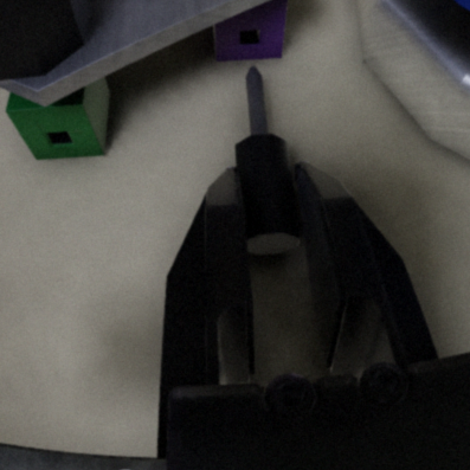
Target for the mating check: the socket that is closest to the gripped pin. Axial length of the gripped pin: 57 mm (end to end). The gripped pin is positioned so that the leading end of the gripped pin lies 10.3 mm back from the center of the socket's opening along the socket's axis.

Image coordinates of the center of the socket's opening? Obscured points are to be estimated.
(249, 38)
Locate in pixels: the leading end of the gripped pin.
(252, 67)
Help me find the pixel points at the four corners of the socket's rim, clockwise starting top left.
(239, 32), (259, 30), (259, 44), (240, 46)
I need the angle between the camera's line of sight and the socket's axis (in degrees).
45°
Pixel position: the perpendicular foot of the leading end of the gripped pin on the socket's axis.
(253, 62)
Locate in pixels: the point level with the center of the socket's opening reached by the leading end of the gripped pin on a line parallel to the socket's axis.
(249, 44)
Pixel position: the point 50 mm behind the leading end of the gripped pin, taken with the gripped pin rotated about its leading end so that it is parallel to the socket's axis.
(272, 218)
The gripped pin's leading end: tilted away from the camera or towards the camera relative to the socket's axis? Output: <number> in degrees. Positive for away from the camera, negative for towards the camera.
1
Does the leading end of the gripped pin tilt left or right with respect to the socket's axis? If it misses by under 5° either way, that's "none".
none
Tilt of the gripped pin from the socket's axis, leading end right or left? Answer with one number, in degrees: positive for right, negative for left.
1
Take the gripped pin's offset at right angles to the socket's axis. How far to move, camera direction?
2.4 mm toward the camera.
